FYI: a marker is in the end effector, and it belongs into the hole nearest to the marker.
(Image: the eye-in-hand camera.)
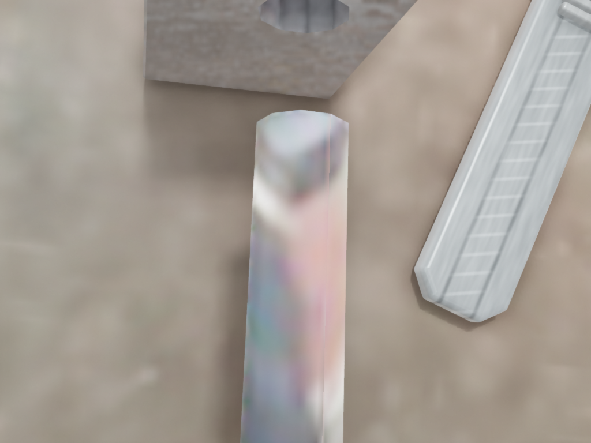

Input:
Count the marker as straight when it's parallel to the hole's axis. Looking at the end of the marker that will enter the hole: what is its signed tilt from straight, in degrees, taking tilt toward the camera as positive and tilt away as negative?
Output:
-5°
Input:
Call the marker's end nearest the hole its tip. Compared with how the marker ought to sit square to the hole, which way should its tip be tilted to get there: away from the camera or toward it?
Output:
Toward it
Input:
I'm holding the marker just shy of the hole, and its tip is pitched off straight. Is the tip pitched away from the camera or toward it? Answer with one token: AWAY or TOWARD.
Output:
AWAY
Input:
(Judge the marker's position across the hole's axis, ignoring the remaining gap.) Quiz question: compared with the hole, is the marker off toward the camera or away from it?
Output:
Toward it
